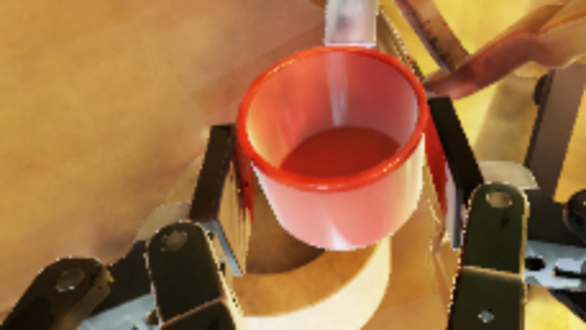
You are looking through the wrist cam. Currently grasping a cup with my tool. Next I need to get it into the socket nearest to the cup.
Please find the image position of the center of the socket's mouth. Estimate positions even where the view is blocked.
(275, 207)
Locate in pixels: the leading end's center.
(345, 183)
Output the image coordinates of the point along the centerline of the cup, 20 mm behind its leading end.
(338, 144)
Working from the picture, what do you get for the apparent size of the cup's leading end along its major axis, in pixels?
151
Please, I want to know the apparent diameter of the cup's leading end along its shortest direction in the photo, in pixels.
123
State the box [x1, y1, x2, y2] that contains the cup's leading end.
[270, 126, 421, 250]
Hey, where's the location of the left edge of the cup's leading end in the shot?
(271, 203)
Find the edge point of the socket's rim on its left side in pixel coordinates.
(200, 226)
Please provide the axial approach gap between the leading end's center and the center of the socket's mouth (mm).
10.7
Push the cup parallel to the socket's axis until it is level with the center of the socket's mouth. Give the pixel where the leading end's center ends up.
(348, 201)
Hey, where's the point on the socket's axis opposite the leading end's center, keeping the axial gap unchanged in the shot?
(268, 189)
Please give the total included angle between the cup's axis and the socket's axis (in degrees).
1
